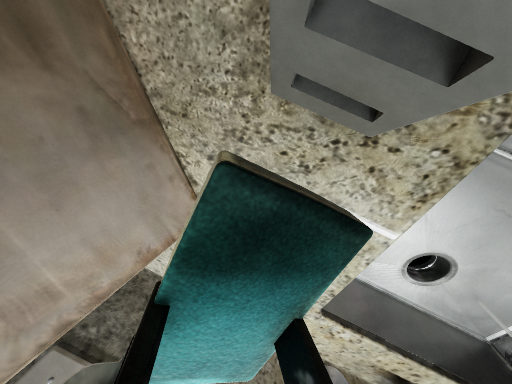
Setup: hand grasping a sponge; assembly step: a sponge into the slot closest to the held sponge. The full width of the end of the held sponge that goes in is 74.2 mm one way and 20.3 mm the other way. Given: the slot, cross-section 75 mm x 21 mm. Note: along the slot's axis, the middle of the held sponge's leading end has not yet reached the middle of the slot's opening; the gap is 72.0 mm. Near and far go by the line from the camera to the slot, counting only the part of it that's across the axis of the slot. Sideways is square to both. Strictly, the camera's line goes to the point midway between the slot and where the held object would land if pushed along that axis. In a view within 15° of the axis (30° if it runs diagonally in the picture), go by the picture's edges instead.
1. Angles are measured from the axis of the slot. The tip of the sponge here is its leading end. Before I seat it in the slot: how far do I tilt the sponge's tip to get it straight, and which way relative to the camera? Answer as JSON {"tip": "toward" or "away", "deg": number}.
{"tip": "away", "deg": 5.0}

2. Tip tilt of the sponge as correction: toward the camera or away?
As correction, the tip should be tilted 5.0° away from the camera.

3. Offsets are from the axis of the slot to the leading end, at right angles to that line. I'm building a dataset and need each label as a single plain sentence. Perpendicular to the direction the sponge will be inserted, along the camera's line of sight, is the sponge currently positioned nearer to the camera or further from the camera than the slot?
It is positioned nearer to the camera.

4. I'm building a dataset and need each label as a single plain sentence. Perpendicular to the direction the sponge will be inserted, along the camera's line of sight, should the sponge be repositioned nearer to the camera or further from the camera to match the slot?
It should be repositioned further from the camera.

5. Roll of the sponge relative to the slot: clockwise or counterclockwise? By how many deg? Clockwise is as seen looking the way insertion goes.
clockwise, 21.5°

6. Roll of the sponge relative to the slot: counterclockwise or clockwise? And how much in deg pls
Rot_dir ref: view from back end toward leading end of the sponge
clockwise, 21.5°

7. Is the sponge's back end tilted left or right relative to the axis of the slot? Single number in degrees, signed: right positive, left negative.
-5.2

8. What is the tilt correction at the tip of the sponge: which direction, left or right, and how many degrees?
Left, 5.2°
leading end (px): (307, 192)
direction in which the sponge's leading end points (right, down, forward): [0.46, -0.84, -0.28]
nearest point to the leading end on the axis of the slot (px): (310, 191)
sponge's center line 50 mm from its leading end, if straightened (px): (254, 292)
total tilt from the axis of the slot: 7.2°
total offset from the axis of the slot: 18.7 mm
